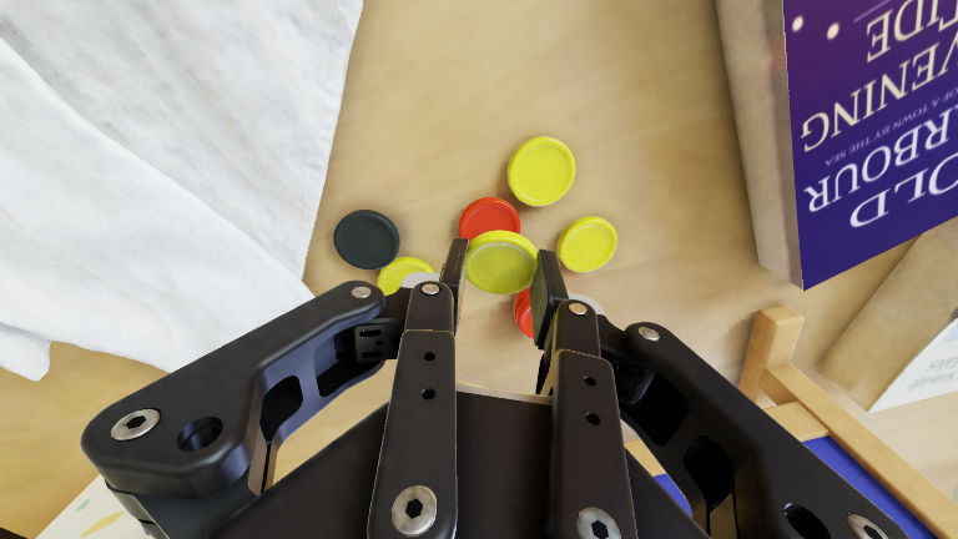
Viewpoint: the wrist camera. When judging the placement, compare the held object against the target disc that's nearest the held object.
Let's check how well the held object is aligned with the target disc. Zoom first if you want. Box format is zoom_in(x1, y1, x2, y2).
zoom_in(430, 170, 580, 320)
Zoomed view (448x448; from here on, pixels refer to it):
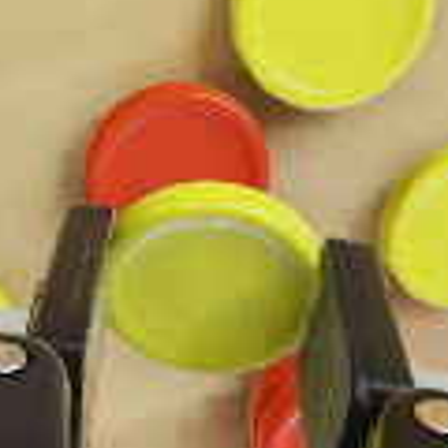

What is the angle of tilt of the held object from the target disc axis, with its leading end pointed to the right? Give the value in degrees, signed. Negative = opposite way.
14.0

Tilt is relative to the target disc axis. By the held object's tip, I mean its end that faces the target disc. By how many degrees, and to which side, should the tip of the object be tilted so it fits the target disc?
14.0° to the left

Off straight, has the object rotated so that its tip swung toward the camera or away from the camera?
Toward the camera

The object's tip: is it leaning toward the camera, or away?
toward
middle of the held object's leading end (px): [211, 270]
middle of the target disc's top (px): [178, 182]
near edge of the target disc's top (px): [151, 95]
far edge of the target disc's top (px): [202, 261]
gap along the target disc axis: 31.2 mm
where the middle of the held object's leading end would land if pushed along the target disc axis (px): [183, 180]
